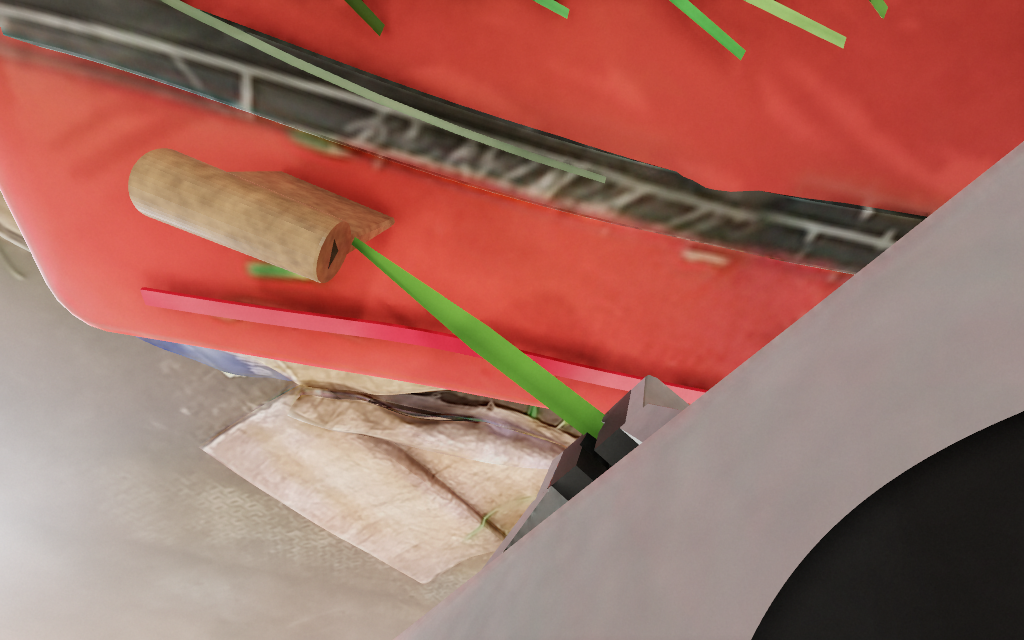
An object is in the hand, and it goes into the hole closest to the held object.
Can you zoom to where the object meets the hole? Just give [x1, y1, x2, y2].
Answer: [270, 160, 460, 350]
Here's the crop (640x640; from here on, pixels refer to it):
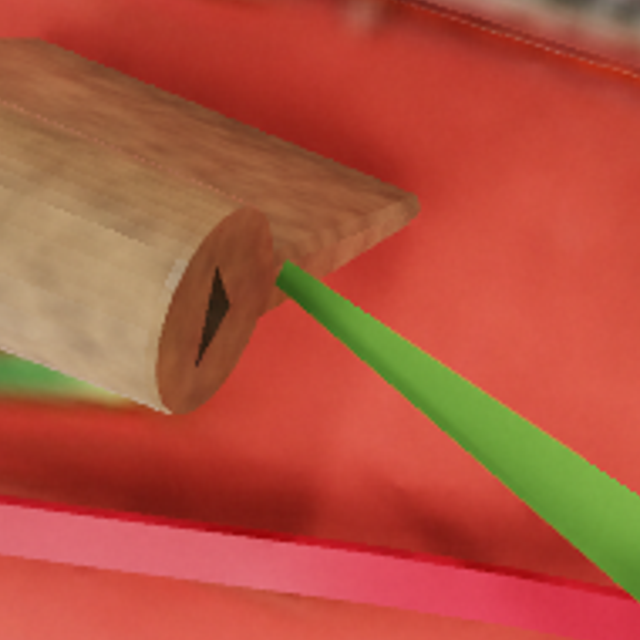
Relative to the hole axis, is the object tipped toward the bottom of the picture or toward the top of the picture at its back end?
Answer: down
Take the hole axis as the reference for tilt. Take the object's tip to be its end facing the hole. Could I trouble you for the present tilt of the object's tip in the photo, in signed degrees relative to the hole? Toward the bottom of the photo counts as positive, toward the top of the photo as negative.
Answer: -15°
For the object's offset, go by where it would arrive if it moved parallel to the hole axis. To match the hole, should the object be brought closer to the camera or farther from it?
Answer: Closer
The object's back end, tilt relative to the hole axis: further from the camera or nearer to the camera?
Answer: nearer
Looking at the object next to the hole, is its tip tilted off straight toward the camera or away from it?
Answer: Its tip is tilted off away from the camera.
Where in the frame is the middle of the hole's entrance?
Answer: (218, 312)
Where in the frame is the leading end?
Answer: (282, 271)
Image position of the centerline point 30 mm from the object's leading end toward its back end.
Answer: (625, 532)
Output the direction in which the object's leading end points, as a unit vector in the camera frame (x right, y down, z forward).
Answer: [-0.80, -0.61, -0.01]
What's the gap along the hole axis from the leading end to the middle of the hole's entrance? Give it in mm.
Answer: 2 mm
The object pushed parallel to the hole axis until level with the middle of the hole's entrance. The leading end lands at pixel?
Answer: (252, 259)
